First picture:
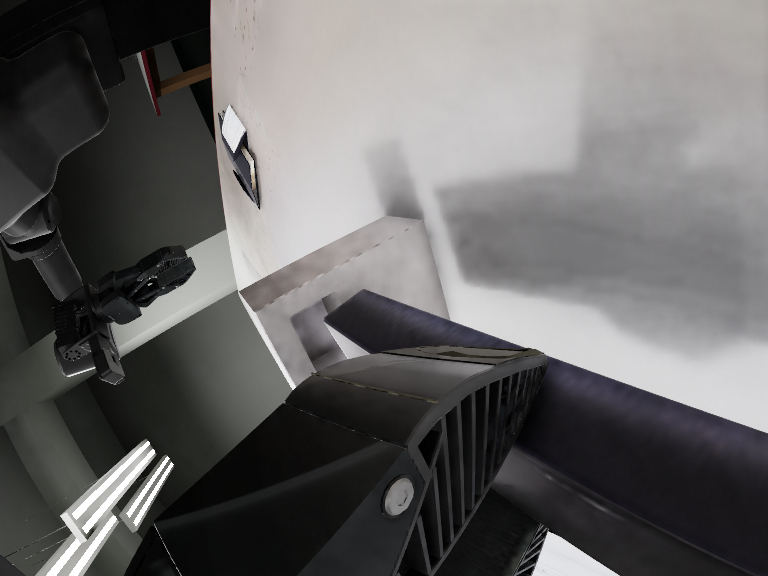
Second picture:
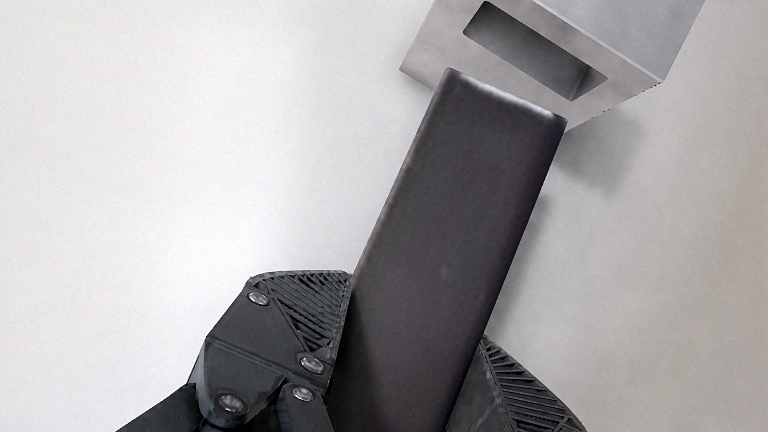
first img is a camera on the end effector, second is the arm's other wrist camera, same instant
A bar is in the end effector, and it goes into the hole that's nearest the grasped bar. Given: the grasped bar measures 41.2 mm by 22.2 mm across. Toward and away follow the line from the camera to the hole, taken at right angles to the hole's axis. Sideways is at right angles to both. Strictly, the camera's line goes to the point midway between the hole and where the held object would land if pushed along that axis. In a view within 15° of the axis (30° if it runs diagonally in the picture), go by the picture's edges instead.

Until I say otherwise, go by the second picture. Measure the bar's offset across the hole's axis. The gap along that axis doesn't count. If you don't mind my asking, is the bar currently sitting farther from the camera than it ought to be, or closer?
farther

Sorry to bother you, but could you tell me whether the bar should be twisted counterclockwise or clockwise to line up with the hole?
Clockwise

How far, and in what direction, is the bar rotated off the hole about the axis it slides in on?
7 degrees counterclockwise

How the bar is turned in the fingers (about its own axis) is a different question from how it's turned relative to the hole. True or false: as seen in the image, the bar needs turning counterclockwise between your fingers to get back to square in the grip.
False

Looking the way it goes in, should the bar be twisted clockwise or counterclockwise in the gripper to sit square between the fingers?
It should be twisted clockwise in the gripper.

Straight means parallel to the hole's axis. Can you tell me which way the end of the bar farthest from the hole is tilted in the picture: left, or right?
Right

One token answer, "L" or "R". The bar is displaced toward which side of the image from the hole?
L

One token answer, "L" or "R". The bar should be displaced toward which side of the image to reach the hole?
R
